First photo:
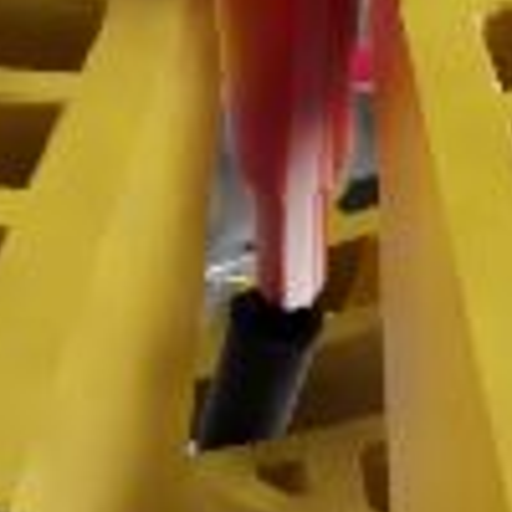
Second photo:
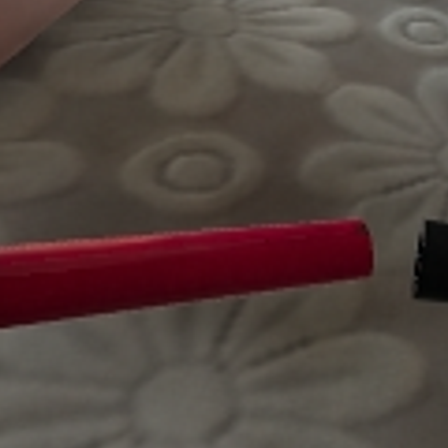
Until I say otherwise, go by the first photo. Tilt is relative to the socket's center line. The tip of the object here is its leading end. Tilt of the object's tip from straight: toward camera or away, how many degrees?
Away, 21°
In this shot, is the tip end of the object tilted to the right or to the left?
It's tilted to the right.
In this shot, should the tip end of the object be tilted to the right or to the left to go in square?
It should be tilted to the left.
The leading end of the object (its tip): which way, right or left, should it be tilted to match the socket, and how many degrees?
Left, 6°
